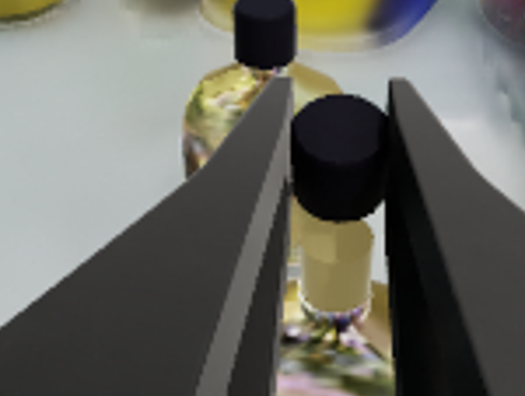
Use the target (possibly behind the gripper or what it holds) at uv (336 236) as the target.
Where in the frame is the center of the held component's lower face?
(339, 184)
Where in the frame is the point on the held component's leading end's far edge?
(340, 147)
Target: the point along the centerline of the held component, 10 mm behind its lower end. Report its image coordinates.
(340, 144)
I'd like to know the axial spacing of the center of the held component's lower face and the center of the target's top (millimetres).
5.3 mm
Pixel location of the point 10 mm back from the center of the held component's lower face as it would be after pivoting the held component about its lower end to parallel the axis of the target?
(340, 134)
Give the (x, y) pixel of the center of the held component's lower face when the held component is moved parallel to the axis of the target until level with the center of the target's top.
(339, 209)
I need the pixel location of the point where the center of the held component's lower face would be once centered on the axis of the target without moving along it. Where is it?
(337, 212)
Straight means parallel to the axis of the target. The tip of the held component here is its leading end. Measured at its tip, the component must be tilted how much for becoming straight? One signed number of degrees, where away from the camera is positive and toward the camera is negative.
-12°
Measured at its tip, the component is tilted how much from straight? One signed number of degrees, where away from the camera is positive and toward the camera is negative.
+12°
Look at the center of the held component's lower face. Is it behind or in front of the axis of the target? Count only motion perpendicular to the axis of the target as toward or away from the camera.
Behind
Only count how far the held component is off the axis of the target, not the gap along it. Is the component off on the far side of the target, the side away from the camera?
Yes
